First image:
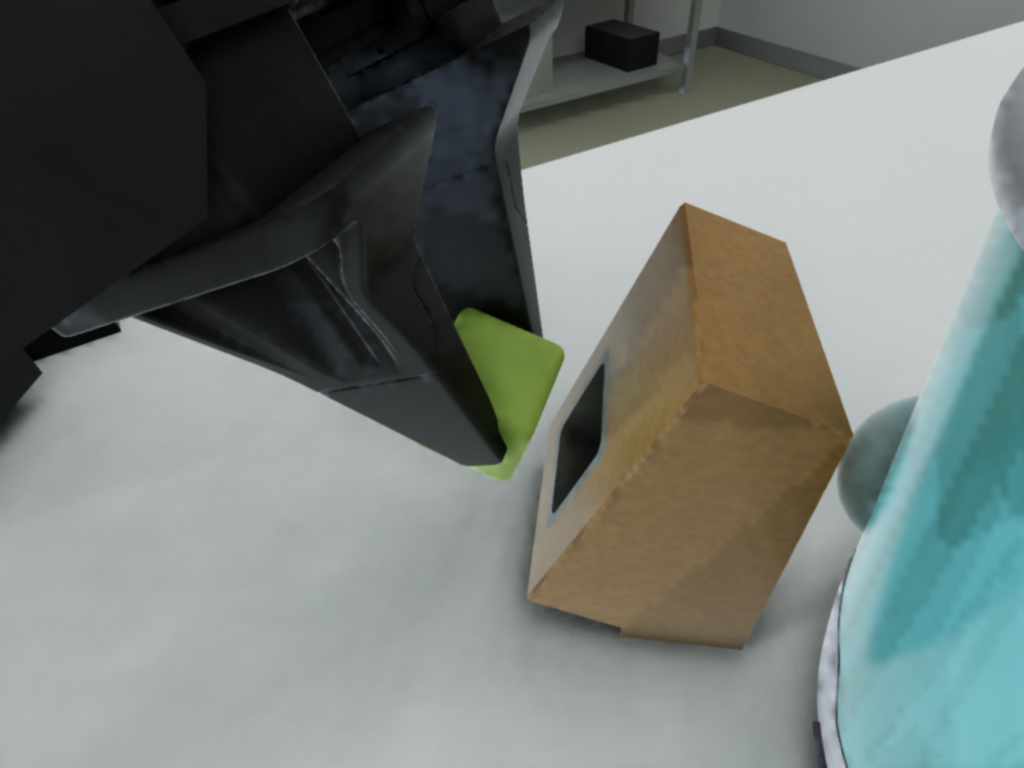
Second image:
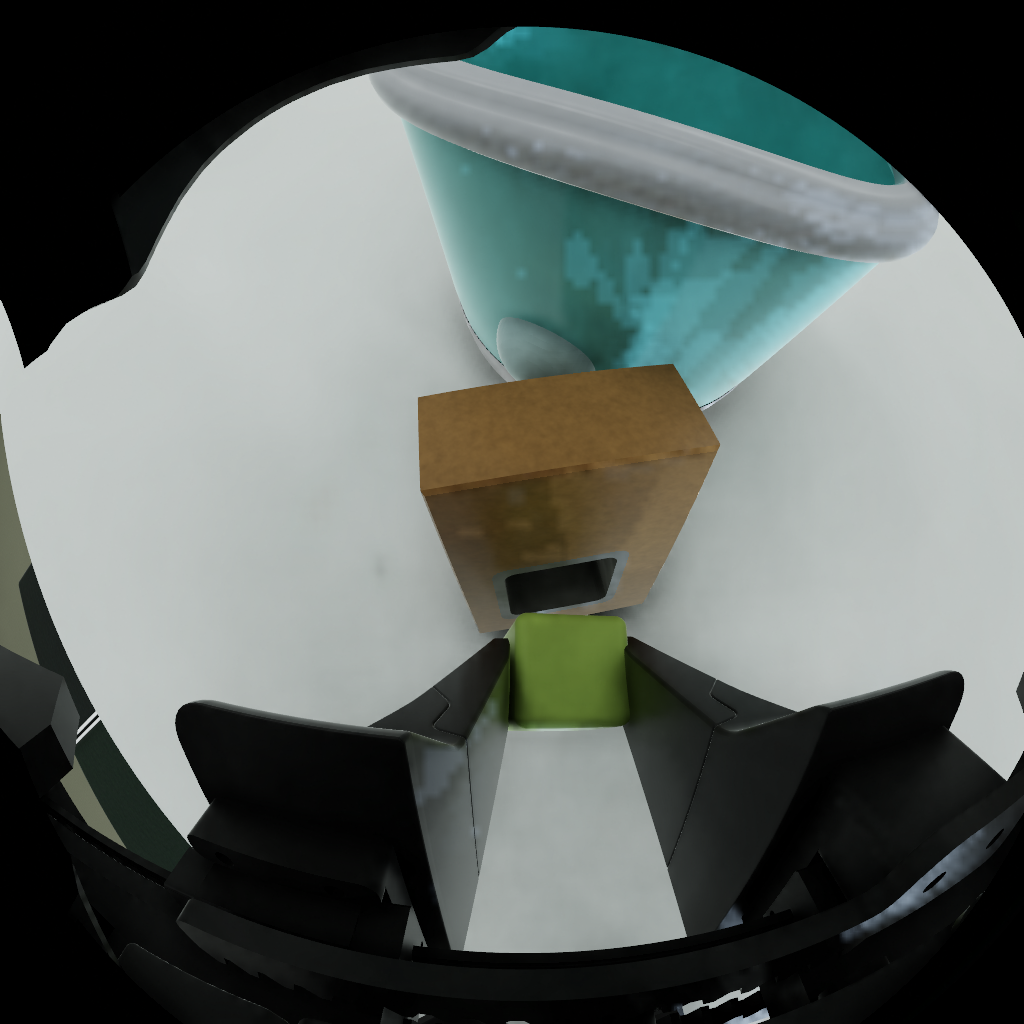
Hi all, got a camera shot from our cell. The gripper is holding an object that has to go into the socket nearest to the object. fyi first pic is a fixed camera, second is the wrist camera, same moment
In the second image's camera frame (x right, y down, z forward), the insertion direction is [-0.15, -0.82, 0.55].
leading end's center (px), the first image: (538, 418)
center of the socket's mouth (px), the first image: (577, 438)
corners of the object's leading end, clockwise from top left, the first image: (569, 346), (531, 439), (508, 486), (543, 402)
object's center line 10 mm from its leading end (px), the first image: (499, 401)
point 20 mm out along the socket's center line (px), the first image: (496, 410)
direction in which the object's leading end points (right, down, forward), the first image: [0.92, 0.39, -0.04]
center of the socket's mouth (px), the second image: (560, 589)
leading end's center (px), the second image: (559, 626)
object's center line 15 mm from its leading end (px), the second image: (561, 684)
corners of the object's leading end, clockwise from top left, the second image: (518, 609), (627, 613), (591, 639), (501, 635)
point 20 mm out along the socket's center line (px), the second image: (576, 662)
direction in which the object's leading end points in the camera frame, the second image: [0.01, -0.87, 0.49]
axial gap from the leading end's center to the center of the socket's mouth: 10.0 mm
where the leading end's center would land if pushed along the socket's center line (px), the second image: (552, 590)
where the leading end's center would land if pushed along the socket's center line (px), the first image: (578, 431)
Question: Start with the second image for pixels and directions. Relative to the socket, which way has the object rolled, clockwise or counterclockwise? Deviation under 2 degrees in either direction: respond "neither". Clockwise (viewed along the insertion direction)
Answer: clockwise
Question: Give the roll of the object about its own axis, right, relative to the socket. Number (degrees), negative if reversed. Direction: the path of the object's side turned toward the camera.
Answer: 13
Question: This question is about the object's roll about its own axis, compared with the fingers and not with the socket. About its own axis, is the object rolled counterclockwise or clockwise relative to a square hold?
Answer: clockwise
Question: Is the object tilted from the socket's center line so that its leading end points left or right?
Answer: right
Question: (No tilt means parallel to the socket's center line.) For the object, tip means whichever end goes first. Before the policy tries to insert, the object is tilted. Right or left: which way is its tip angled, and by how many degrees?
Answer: Right, 10 degrees
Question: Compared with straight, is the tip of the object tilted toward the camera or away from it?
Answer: The tip is tilted 2° toward the camera.
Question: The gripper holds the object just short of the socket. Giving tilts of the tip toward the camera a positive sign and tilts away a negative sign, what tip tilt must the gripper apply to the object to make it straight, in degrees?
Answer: -2°
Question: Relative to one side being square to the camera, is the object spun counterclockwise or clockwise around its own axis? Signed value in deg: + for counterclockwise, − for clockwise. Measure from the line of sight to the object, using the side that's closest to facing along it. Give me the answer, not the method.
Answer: -16
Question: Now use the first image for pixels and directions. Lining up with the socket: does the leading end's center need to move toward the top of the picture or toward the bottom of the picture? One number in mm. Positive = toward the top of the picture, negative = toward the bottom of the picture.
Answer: -1.4
